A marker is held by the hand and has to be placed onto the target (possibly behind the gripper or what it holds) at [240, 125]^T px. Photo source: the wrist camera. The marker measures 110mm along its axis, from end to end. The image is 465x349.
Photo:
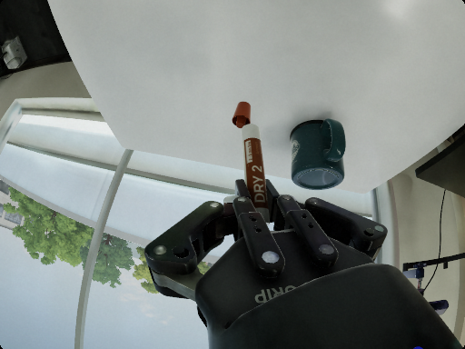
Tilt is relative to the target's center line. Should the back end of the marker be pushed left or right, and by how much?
Left, 11.4°
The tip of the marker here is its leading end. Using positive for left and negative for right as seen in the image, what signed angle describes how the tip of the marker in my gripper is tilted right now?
11.4°
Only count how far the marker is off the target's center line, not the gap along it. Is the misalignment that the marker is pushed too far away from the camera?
No
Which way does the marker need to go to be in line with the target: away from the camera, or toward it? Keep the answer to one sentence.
It needs to go away from the camera.
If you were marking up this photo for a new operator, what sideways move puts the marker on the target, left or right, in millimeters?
Left, 10.2 mm
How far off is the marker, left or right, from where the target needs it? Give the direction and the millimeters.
10.2 mm right
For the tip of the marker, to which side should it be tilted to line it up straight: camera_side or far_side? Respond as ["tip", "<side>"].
["tip", "camera_side"]
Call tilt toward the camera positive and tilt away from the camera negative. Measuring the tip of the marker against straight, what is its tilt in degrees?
-2.5°
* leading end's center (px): (250, 129)
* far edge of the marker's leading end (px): (249, 135)
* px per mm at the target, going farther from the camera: 0.6
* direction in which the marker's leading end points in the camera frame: [-0.03, -0.88, 0.47]
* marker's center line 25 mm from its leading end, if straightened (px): (246, 151)
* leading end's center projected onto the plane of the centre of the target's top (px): (251, 124)
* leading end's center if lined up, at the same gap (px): (239, 130)
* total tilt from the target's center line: 11.7 degrees
